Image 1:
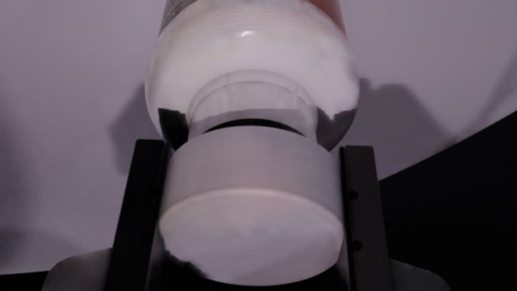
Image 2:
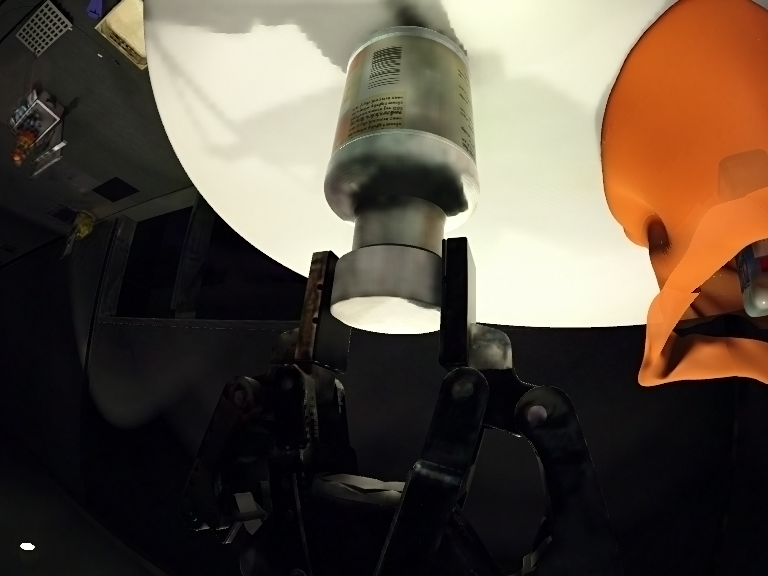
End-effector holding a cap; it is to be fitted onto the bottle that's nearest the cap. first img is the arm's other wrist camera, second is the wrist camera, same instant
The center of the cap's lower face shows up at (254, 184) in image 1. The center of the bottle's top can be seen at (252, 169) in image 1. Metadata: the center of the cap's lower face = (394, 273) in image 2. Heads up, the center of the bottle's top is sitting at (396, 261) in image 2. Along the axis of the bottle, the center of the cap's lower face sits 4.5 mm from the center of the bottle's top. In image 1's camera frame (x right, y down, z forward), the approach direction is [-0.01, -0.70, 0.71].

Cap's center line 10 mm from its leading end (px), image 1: (252, 223)
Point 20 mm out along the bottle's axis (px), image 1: (252, 241)
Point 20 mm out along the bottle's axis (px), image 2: (392, 320)
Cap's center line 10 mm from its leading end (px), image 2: (392, 302)
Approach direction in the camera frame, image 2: [0.08, -0.96, 0.26]
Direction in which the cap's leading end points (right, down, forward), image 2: [0.08, -0.93, 0.37]
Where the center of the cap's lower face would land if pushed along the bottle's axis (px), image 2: (395, 261)
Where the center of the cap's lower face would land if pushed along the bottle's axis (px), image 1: (254, 169)

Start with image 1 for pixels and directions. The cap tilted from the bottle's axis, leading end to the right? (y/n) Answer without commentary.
Yes

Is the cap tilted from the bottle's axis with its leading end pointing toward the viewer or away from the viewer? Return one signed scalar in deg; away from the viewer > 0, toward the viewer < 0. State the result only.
-6

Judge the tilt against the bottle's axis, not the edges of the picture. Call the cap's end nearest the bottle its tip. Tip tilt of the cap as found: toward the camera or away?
As found, the tip is tilted 6° toward the camera.

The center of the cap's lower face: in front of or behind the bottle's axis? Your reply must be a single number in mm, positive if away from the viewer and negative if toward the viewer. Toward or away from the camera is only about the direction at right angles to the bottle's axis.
0.1

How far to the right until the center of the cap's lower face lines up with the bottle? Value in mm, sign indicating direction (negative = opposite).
-0.4
